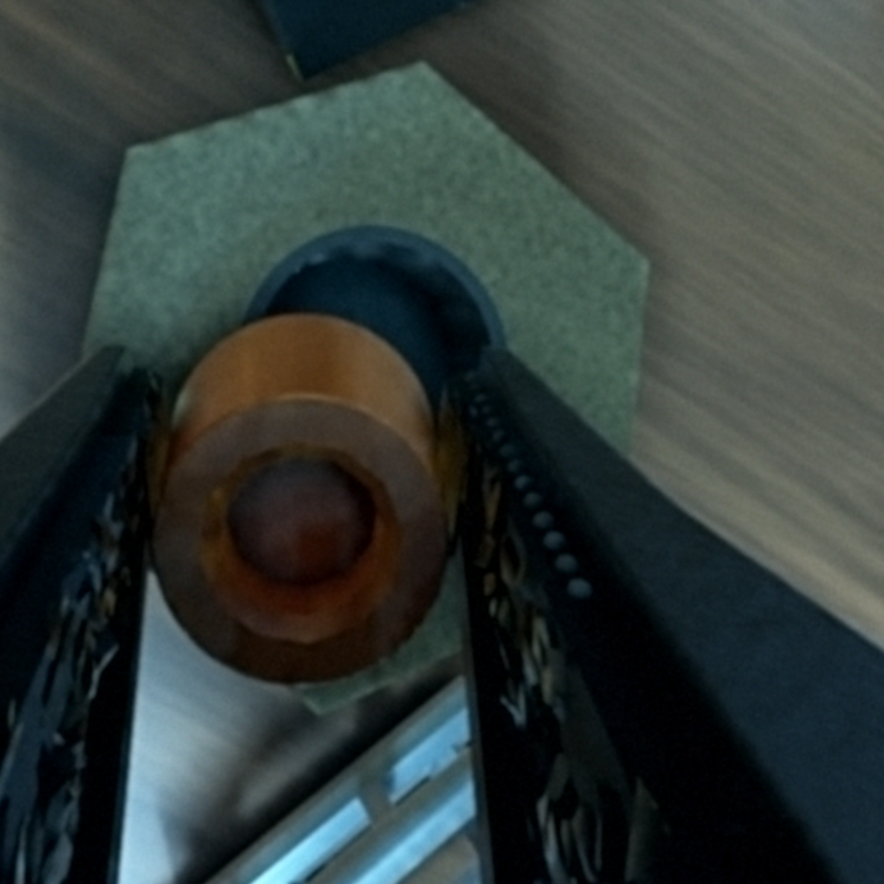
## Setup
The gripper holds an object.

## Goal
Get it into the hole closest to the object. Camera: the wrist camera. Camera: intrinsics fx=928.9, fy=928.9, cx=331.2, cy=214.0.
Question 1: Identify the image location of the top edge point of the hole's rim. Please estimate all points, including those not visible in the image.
[375, 241]
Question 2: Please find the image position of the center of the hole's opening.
[376, 364]
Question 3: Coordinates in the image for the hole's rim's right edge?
[494, 364]
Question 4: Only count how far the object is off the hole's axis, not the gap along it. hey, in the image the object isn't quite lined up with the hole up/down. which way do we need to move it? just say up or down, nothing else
up
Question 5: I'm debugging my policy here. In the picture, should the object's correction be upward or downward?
Upward
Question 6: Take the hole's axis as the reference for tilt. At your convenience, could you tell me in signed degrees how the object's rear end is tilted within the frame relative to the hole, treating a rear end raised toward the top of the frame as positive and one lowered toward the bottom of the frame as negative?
-13°
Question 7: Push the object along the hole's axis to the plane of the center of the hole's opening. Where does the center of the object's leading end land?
[293, 441]
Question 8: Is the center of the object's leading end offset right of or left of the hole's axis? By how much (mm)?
left, 10.4 mm
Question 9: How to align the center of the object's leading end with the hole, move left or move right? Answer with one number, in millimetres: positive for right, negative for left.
10.4
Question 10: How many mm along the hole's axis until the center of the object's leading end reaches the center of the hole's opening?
Unclear when looking along the axis: roughly 0 to 11 mm. A side view would help.
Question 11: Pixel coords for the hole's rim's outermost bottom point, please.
[377, 493]
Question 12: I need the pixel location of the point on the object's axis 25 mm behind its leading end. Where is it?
[301, 528]
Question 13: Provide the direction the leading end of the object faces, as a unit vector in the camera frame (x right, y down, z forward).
[-0.03, -0.04, 1.00]
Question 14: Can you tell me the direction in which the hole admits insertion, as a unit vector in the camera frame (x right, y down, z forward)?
[-0.20, 0.18, 0.96]
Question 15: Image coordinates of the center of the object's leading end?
[303, 444]
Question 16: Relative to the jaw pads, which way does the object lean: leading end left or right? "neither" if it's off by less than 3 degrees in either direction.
neither
